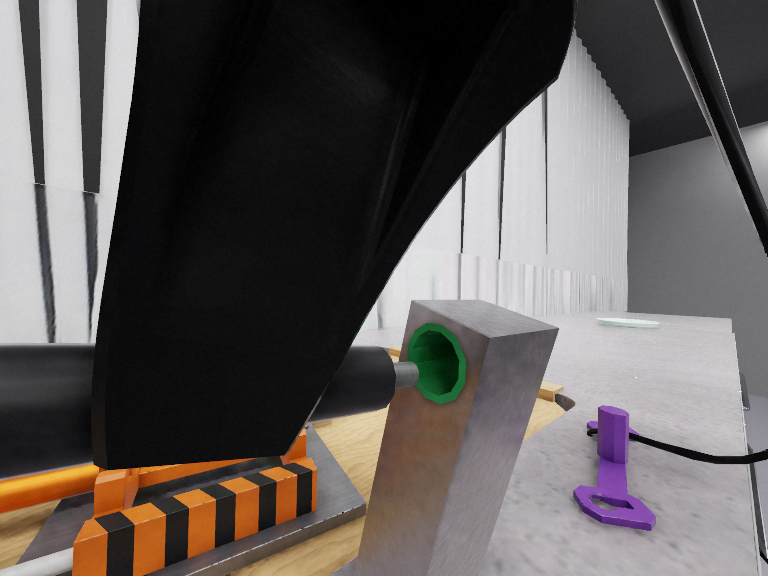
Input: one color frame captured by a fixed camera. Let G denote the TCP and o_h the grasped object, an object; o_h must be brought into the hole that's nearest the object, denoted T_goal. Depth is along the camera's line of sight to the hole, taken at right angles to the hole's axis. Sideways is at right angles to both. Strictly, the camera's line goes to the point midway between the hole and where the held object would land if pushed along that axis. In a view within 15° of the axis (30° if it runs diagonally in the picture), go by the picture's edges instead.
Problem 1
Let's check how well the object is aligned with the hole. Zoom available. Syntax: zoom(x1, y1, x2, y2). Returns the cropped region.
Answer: zoom(270, 280, 460, 470)
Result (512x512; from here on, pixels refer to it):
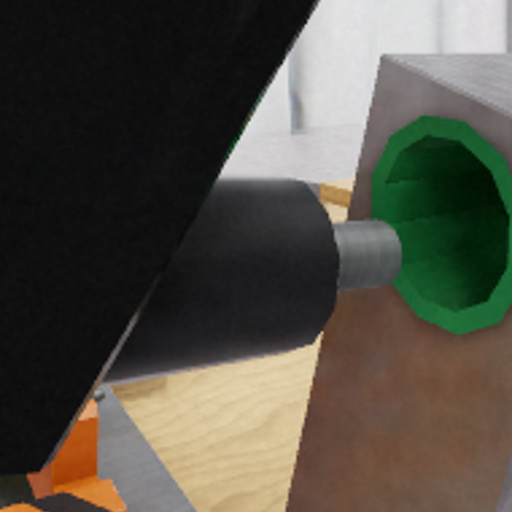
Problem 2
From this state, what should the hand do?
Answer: Swing the object's back end 5 degrees toward the bottom of the picture and 5 degrees away from the viewer, pivoting on its leading end. Shift the object 1.7 mm toward the top of the picture. Then slide it straight in.
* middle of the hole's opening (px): (440, 221)
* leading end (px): (380, 252)
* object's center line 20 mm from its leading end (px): (200, 268)
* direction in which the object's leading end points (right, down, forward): [0.76, 0.13, 0.64]
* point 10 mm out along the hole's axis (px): (365, 235)
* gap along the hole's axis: 8.0 mm
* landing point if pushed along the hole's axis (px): (439, 240)
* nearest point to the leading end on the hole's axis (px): (382, 232)
